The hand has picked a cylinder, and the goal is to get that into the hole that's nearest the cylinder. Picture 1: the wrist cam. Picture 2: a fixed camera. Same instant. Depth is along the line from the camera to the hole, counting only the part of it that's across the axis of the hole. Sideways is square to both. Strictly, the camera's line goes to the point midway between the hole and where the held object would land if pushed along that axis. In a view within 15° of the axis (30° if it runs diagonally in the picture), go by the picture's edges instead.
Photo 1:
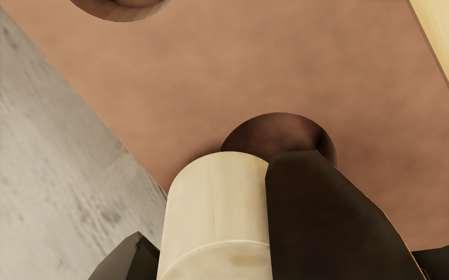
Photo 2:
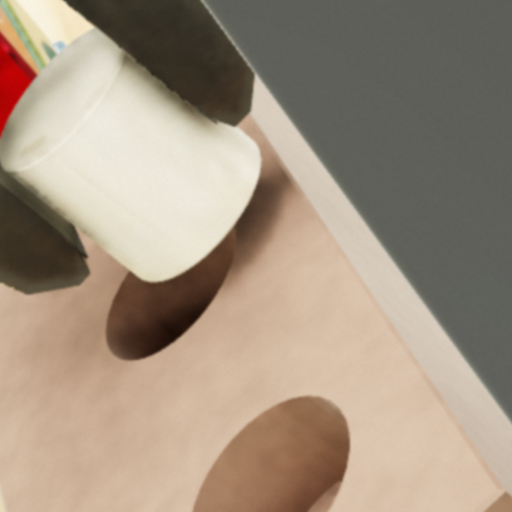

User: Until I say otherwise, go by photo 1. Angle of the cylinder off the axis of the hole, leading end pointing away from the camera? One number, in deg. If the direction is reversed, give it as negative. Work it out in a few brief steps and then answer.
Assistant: If it were straight, the cylinder would be seen about 34° from end-on
It's seen about 36° from end-on
Its rear end leans 36 - 34 = 2° away from the camera, so its leading end points toward the camera
So: -2

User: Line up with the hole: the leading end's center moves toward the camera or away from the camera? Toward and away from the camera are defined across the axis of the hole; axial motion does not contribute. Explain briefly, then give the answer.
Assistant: Photo 1: leading end at (228, 203), hole at (276, 167)
Photo 2: leading end at (197, 210), hole at (169, 284)
Let g be the gap along the axis, d the offset away from photo 1's camera, and s the offset to the right in photo 1
s ≈ -12.4 mm
In photo 1 it looks 5.8 mm out along the axis: 0.51 g + 0.86 d + 0.09 s = 5.8
In photo 2 it looks 3.9 mm out along the axis: 0.88 g + 0.36 d + 0.3 s = 3.9
Solving: g = 7.1 mm, d = 3.8 mm
So: toward

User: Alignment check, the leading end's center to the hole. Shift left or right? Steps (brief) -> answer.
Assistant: Leading end at (228, 203), hole at (276, 167)
Gap along the axis ≈ 7.1 mm
Pushed straight in, it lands at (227, 186)
Its miss has a component of 50.6 px left
Scale that way ≈ 4.08 px/mm
Offset = 50.6 / 4.08 = 12.4 mm
So: right

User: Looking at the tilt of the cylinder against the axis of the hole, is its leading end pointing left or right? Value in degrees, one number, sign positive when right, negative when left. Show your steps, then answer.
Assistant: Leading end at (228, 203)
20 mm back along its center line: (232, 263)
If it were straight, that would be at (229, 261)
The difference has a component of 2.5 px right
At about 5.12 px/mm, that's 2.5 / 5.12 = 0.5 mm
Its rear end leans asin(0.5 / 20) = 1° that way, so its leading end points left
So: -1

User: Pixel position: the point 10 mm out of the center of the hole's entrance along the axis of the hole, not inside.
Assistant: (281, 190)

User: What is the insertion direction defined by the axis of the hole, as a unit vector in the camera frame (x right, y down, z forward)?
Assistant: [0.00, -0.44, 0.90]

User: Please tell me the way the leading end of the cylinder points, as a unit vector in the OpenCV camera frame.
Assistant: [-0.03, -0.47, 0.88]

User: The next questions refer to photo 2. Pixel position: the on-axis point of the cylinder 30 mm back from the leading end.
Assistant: (60, 96)

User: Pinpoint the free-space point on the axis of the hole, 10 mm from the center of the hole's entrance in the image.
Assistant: (126, 250)

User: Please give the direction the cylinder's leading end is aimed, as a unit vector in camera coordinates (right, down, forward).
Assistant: [0.69, 0.57, 0.45]

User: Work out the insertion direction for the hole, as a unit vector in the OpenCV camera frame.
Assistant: [0.67, 0.56, 0.48]

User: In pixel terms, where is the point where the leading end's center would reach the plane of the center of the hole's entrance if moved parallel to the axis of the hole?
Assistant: (227, 235)

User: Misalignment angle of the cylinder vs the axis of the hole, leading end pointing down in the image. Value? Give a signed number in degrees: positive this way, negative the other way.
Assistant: 0

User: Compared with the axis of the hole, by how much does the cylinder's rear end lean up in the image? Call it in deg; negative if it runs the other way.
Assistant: 0
